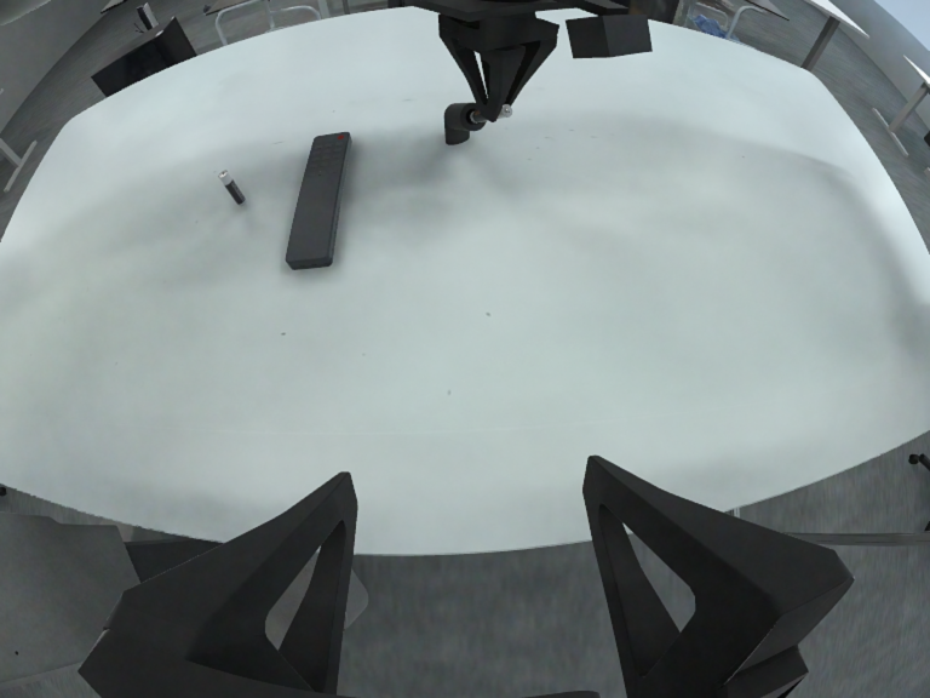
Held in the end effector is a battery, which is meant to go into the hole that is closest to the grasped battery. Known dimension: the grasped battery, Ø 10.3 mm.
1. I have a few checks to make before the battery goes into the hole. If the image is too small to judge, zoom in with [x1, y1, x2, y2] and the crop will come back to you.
[410, 30, 540, 160]
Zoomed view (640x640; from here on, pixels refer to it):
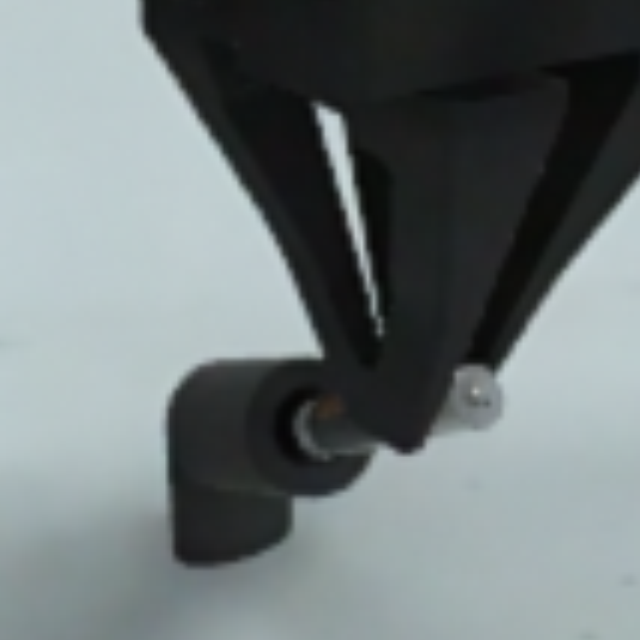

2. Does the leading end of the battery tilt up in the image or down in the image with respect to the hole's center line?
down

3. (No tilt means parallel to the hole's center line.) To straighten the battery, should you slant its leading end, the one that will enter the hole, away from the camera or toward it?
away

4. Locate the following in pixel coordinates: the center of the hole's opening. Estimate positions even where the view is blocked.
(313, 427)

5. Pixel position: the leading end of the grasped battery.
(318, 428)

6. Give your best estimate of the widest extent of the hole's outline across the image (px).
84

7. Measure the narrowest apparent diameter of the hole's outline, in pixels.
80

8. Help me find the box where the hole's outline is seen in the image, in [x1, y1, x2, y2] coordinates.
[272, 385, 353, 469]

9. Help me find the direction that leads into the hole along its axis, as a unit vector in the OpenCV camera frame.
[-0.39, -0.51, 0.76]

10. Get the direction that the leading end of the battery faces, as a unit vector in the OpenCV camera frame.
[-0.53, -0.35, 0.77]

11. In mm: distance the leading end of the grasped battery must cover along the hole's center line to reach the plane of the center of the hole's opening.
2.7 mm

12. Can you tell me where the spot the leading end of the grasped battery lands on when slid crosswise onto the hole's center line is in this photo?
(320, 427)

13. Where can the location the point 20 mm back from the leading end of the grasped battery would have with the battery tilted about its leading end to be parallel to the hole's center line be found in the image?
(371, 431)

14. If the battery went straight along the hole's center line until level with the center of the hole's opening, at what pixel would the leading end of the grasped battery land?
(312, 428)
